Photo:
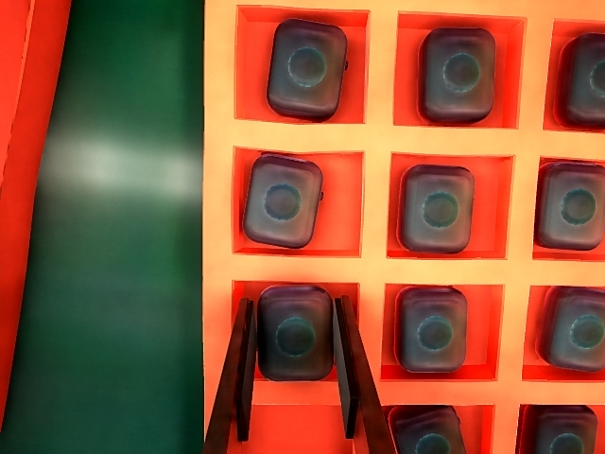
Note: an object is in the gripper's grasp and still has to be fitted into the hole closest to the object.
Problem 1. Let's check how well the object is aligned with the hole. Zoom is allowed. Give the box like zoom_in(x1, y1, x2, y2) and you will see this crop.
zoom_in(180, 230, 390, 440)
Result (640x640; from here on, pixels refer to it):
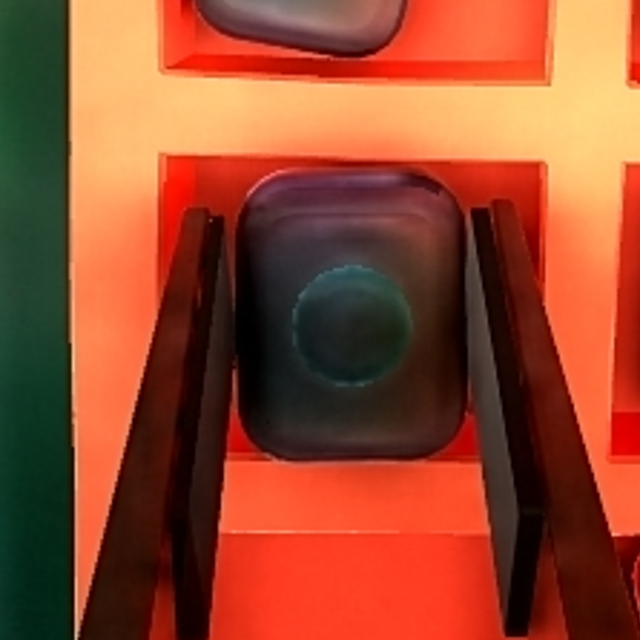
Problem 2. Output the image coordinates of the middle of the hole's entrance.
x=353, y=310
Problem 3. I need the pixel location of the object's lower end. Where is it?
x=351, y=302
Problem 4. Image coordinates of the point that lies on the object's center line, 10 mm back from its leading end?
x=351, y=321
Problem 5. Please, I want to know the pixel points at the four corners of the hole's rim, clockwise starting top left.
x=163, y=153, x=548, y=162, x=535, y=461, x=159, y=456
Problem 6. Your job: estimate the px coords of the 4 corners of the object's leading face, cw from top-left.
x=240, y=166, x=460, y=164, x=462, y=436, x=243, y=440
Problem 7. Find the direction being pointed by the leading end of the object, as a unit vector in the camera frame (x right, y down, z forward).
[-0.02, -0.02, 1.00]
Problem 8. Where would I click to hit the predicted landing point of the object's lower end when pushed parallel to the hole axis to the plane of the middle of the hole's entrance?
x=351, y=297
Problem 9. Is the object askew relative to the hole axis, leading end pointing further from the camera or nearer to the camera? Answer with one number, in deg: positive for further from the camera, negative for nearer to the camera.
4
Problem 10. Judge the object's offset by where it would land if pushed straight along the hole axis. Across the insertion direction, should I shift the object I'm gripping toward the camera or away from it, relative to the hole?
I should shift it away from the camera.
